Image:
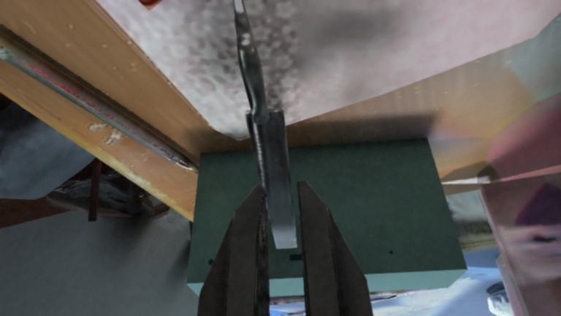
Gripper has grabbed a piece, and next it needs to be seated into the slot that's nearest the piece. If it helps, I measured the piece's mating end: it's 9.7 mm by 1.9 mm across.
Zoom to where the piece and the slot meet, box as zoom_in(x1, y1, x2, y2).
zoom_in(250, 180, 350, 280)
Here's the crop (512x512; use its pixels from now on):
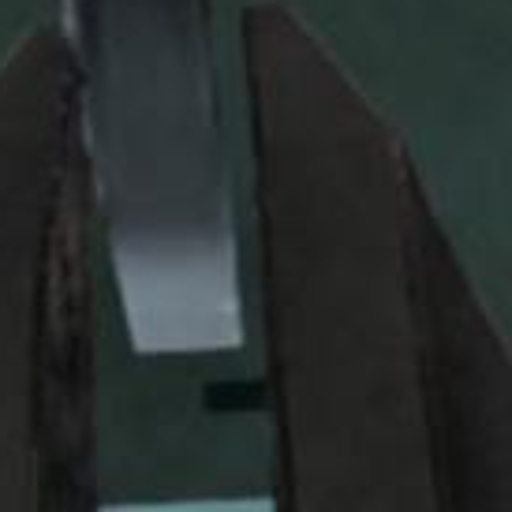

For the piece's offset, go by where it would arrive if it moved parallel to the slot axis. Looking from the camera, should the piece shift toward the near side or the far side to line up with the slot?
Near side

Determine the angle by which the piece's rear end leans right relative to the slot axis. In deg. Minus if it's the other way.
-0.2

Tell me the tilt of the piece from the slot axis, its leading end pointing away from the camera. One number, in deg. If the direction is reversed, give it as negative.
0.9

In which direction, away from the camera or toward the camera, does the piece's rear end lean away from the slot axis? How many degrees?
0.9° toward

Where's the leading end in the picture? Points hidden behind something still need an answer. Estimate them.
x=188, y=341

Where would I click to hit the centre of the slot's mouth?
x=257, y=395

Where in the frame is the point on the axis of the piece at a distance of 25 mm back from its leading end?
x=169, y=231

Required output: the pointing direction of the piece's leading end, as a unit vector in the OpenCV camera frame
[0.07, 0.54, 0.84]

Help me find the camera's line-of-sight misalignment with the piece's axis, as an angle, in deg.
20.0

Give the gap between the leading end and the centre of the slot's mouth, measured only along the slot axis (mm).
11

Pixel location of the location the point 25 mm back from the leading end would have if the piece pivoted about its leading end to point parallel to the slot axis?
x=170, y=226
